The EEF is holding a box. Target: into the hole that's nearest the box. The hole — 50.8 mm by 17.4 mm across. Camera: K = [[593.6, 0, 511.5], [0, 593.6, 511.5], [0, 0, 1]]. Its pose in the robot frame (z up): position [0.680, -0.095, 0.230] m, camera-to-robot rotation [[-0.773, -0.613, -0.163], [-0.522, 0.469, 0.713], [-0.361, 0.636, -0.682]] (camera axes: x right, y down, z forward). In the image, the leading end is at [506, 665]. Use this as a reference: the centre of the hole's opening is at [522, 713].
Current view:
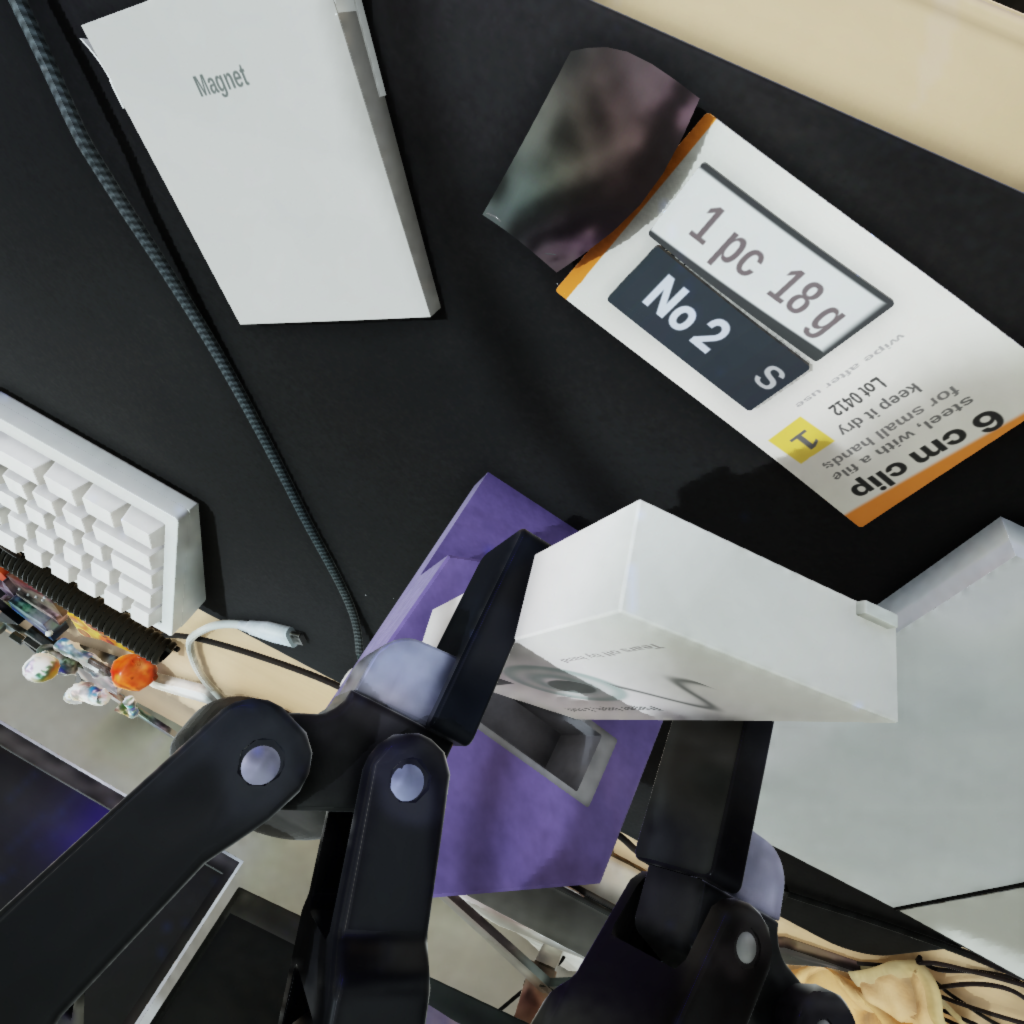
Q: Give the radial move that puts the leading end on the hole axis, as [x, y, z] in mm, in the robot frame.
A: [-13.8, 1.4, 5.8]

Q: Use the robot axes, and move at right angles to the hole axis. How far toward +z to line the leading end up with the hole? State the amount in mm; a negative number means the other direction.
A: 5.8

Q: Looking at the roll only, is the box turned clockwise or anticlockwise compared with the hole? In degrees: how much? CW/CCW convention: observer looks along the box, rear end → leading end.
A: 16.9 degrees anticlockwise

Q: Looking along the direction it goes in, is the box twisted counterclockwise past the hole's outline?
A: Yes.

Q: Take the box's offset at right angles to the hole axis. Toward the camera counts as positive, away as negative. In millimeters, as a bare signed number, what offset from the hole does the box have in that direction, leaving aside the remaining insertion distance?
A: 7.2

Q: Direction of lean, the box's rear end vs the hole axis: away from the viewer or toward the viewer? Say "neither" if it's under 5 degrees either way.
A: neither

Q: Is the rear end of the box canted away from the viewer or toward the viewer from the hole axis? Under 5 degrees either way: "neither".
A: neither

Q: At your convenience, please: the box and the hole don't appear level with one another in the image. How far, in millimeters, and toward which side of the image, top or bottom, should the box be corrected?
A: Toward the bottom, 13.2 mm

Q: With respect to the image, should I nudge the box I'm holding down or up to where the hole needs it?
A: down

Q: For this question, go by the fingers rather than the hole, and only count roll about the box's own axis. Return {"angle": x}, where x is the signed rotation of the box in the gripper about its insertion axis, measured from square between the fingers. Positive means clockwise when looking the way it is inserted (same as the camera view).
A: {"angle": -11.2}

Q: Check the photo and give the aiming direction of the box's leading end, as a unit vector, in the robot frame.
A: [-0.01, 0.97, -0.26]

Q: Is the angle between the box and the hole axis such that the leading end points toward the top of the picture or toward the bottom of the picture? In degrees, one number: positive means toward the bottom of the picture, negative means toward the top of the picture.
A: -0.6

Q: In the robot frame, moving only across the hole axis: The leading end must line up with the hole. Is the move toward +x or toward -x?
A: -x
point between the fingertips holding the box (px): [632, 609]
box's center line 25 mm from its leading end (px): [548, 657]
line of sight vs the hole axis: 26.0 degrees
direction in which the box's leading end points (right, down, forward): [-0.41, 0.30, 0.86]
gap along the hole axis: 8.0 mm
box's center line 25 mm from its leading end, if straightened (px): [550, 656]
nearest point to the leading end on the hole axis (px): [535, 713]
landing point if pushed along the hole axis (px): [494, 667]
